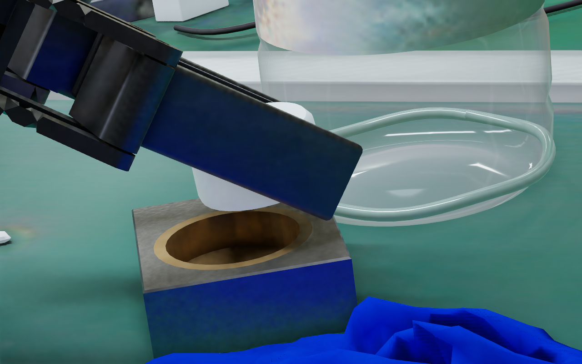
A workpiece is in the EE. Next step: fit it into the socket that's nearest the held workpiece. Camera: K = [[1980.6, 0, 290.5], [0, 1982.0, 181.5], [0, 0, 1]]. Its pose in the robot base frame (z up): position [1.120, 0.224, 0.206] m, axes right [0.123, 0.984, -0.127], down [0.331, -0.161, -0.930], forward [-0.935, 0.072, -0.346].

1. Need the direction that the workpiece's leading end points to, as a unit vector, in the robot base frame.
[-0.01, 0.11, -0.99]
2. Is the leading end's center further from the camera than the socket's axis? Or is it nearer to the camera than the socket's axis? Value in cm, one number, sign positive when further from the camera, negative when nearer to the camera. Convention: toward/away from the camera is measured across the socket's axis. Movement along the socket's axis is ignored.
0.7
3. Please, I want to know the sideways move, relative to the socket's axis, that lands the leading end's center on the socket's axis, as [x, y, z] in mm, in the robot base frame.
[6.0, -10.6, 0.0]
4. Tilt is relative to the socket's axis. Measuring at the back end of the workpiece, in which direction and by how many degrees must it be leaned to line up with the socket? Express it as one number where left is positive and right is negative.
-6°
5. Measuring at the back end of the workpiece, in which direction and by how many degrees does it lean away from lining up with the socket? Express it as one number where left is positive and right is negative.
+6°
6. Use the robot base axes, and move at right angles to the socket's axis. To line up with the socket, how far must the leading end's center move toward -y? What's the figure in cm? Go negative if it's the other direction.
1.1
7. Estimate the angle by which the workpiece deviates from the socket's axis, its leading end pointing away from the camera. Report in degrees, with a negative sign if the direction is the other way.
1
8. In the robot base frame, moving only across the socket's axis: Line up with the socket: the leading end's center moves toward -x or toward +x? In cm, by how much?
+x, 0.6 cm
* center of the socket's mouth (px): (232, 237)
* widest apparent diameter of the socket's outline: 135 px
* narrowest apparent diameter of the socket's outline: 50 px
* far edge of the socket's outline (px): (230, 213)
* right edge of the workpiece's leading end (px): (327, 166)
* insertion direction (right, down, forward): [0.13, 0.93, 0.35]
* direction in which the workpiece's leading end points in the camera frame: [0.23, 0.90, 0.36]
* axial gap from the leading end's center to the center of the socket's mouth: 1.2 cm
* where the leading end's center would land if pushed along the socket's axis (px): (268, 223)
